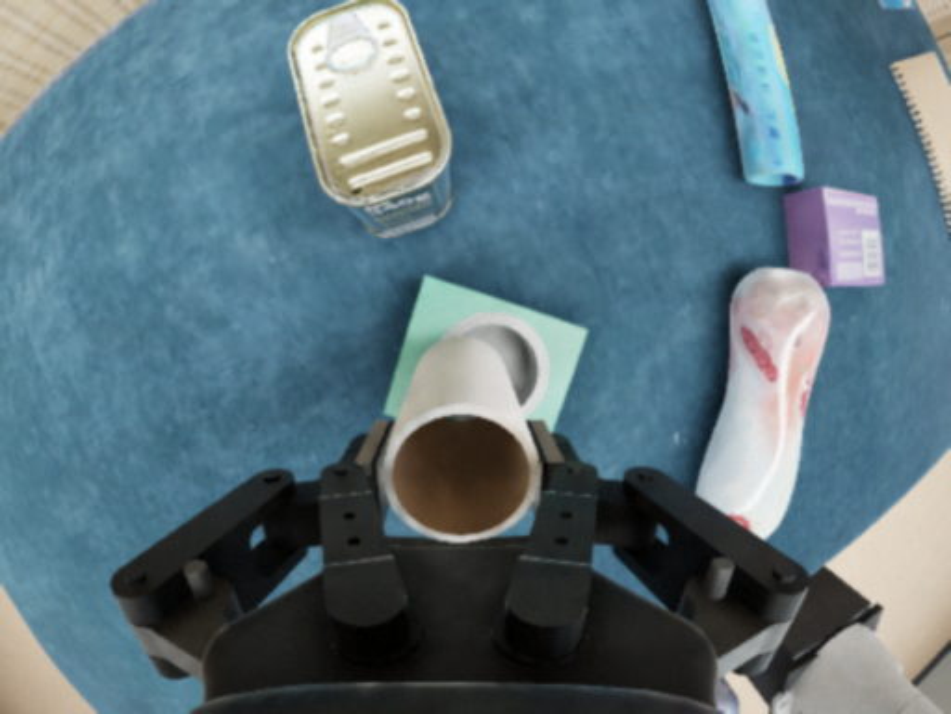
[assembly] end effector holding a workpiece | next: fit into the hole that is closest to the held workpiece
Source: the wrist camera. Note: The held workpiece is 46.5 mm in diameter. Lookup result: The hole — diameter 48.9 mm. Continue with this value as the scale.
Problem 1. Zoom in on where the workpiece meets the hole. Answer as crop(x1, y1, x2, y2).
crop(260, 270, 530, 540)
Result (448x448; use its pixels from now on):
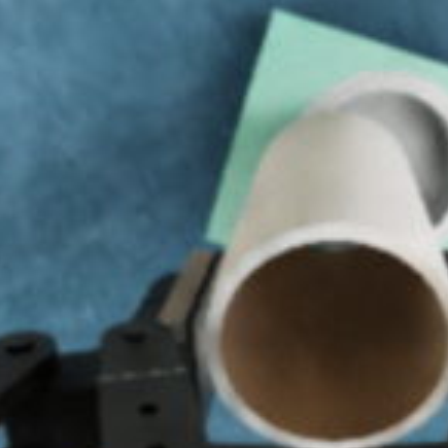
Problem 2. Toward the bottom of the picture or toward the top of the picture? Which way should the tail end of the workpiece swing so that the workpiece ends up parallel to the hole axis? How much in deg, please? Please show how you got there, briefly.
Leading end at (333, 188)
50 mm back along its center line: (333, 250)
If it were straight, that would be at (339, 231)
The difference has a component of 18.7 px toward the bottom of the picture
At about 4.18 px/mm, that's 18.7 / 4.18 = 4.5 mm
Its tail end leans asin(4.5 / 50) = 5° that way, so its leading end points toward the top of the picture
So: Up, 5 deg
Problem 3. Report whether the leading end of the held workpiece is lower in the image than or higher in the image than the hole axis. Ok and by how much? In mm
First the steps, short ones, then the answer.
Leading end at (333, 188), hole at (384, 170)
Gap along the axis ≈ 6.2 mm
Pushed straight in, it lands at (333, 184)
Its miss has a component of 13.1 px toward the bottom of the picture
Scale that way ≈ 3.23 px/mm
Offset = 13.1 / 3.23 = 4.1 mm
So: Lower, 4.1 mm
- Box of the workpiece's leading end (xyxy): [256, 110, 411, 261]
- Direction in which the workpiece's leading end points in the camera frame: [-0.03, -0.23, 0.97]
